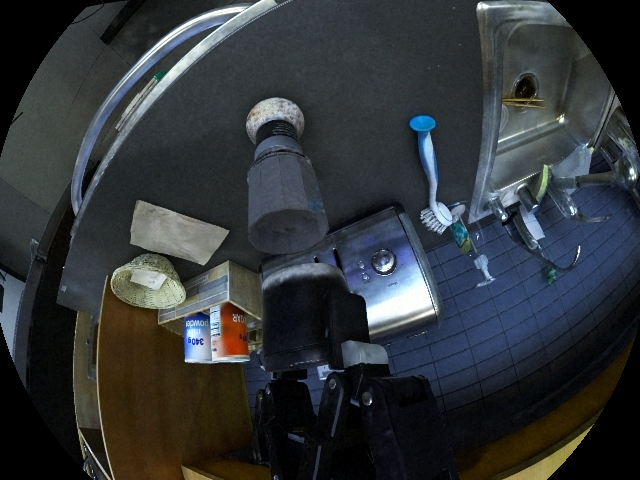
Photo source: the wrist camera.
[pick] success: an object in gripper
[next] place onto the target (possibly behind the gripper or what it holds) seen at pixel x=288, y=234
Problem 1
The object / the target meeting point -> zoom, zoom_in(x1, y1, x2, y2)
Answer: zoom_in(210, 170, 430, 390)
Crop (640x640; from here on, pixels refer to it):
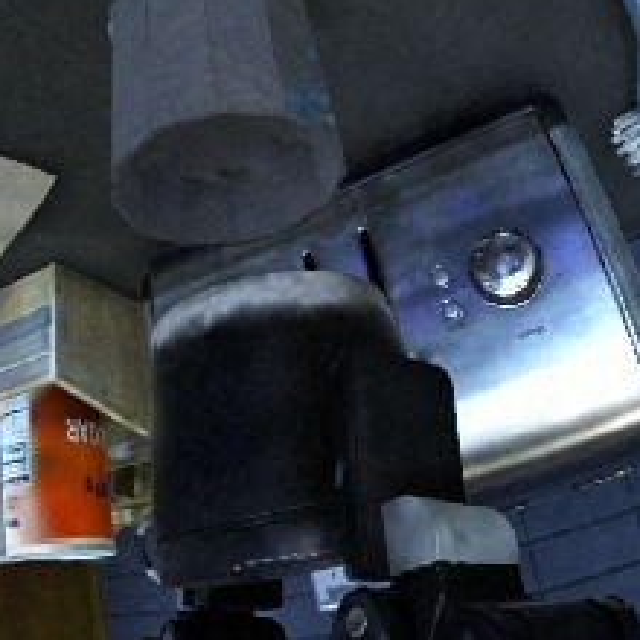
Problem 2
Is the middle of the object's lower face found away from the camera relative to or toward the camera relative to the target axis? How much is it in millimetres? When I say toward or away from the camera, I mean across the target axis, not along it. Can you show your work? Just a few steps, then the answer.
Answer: Leading end at (269, 324), target at (229, 187)
Gap along the axis ≈ 23.1 mm
Pushed straight on, it lands at (254, 232)
Its miss has a component of 47.4 px away from the camera
Scale that way ≈ 2.46 px/mm
Offset = 47.4 / 2.46 = 19.3 mm
Answer: Away, 19.3 mm
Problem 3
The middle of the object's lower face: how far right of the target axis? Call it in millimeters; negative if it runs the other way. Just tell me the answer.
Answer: 3.9
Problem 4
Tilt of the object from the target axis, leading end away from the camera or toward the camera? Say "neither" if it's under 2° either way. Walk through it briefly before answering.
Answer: If it were straight, the object would be seen about 68° from end-on
It's seen about 68° from end-on
Its rear end leans 68 - 68 = 0°
Answer: neither
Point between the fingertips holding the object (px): (299, 402)
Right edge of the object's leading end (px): (384, 304)
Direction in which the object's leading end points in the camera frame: [-0.20, -0.83, 0.53]
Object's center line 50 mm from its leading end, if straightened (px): (312, 559)
